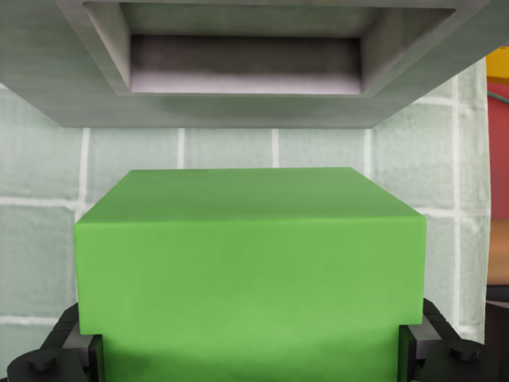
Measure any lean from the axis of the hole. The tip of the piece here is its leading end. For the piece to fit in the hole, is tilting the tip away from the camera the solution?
Yes

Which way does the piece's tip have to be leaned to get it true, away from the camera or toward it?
Away

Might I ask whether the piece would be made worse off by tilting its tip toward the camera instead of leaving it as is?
Yes

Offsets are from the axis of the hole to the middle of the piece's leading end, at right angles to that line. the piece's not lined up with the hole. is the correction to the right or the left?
to the right

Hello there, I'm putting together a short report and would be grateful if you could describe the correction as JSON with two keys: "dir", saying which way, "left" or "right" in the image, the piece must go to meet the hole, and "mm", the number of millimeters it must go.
{"dir": "right", "mm": 3.2}

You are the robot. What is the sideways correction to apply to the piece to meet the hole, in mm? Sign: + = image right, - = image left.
+3.2 mm

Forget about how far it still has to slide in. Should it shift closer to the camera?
Yes

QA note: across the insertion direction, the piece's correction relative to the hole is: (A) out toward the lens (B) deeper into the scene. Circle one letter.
A
